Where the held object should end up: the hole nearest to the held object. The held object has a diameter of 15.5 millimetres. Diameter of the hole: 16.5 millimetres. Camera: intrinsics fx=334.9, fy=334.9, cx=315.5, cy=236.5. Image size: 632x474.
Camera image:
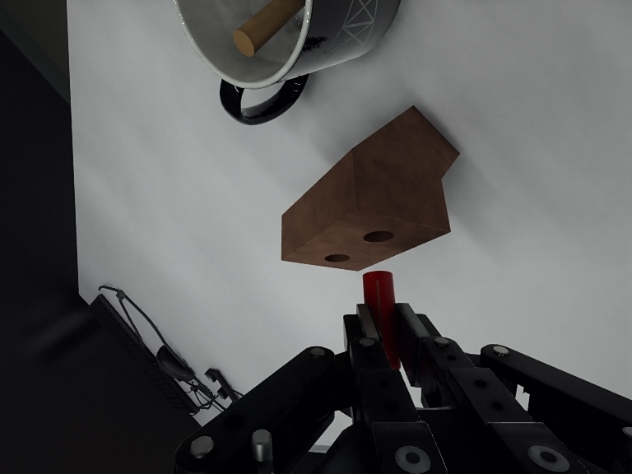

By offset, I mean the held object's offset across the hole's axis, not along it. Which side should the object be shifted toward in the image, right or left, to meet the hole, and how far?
Right, 2.4 mm
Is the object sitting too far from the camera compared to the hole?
No
